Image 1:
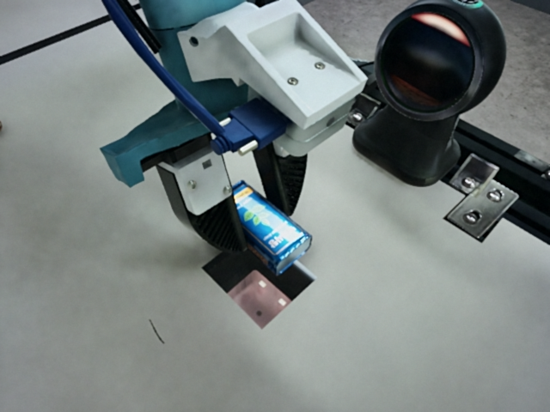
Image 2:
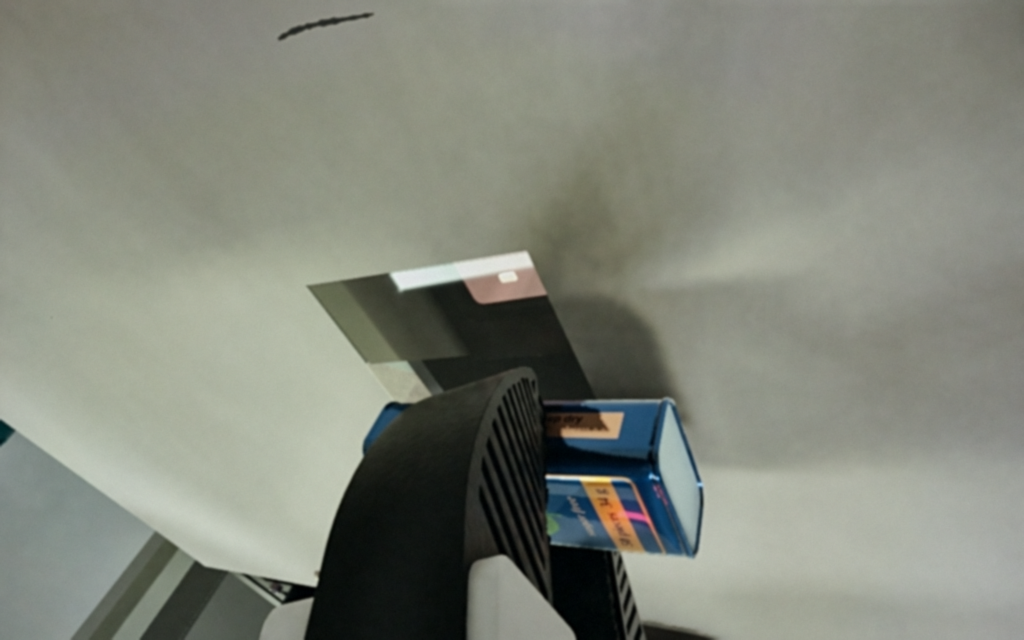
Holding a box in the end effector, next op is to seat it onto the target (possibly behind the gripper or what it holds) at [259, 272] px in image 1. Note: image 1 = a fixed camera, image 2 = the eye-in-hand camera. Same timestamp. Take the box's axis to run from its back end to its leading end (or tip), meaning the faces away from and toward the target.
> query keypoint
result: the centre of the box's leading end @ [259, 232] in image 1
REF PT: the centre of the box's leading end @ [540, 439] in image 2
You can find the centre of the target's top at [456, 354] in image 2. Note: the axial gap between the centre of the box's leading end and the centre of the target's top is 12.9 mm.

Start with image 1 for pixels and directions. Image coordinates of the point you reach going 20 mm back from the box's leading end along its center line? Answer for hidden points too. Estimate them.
[259, 217]
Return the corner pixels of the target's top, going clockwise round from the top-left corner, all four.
[200, 268], [256, 225], [318, 277], [262, 330]
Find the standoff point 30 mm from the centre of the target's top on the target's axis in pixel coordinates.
[259, 252]
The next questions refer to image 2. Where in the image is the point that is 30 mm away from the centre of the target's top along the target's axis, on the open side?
[410, 442]
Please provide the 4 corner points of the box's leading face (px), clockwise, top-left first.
[393, 396], [671, 392], [704, 487], [449, 471]
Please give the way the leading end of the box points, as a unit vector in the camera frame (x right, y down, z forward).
[0.32, -0.67, 0.67]
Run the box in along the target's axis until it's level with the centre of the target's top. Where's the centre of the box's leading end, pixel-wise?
[552, 402]
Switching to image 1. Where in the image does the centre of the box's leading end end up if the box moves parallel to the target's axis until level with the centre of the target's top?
[259, 241]
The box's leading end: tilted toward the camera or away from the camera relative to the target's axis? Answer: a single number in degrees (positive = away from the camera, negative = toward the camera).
0
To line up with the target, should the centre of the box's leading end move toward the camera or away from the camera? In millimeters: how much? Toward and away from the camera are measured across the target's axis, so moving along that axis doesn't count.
toward, 30.3 mm
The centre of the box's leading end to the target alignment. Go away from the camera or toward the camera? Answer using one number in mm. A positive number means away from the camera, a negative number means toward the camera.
-30.3
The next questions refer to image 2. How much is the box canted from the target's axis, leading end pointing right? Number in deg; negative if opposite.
0
